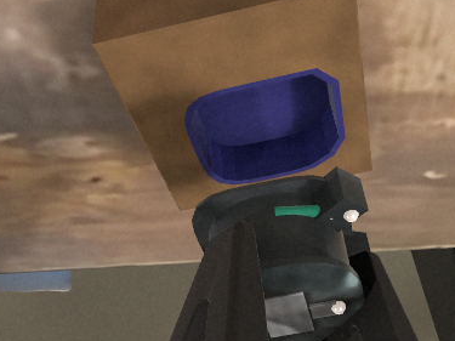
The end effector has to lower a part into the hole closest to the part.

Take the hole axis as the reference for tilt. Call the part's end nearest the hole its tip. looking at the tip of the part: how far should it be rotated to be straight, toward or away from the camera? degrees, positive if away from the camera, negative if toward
-2.3°
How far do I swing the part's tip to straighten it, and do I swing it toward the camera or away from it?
2.3°, toward the camera
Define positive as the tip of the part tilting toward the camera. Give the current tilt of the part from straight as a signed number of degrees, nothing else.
-2.3
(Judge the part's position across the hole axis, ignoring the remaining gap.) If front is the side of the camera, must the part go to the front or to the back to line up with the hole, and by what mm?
To the back, 8 mm.
